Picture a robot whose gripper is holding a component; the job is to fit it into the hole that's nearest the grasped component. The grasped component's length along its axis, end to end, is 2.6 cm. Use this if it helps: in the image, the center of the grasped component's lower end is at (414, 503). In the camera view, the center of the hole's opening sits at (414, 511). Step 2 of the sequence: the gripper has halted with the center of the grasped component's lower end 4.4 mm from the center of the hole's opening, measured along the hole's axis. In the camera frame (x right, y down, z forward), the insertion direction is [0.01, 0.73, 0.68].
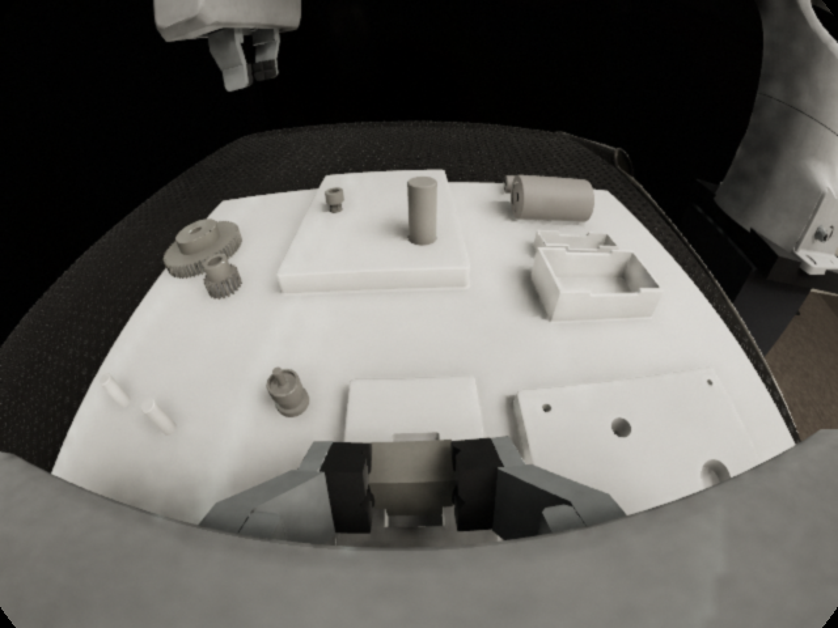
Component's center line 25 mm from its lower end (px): (411, 462)
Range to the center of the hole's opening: 11.6 cm
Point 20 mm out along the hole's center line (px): (412, 493)
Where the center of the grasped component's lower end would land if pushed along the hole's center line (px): (414, 507)
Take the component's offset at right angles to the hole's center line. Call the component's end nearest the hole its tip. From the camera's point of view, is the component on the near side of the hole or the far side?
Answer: The far side.
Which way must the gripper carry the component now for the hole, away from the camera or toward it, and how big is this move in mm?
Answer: Toward the camera, 1.5 mm.
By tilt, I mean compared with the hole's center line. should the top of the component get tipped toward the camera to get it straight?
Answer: yes
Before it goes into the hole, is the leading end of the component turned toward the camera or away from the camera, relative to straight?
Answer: toward
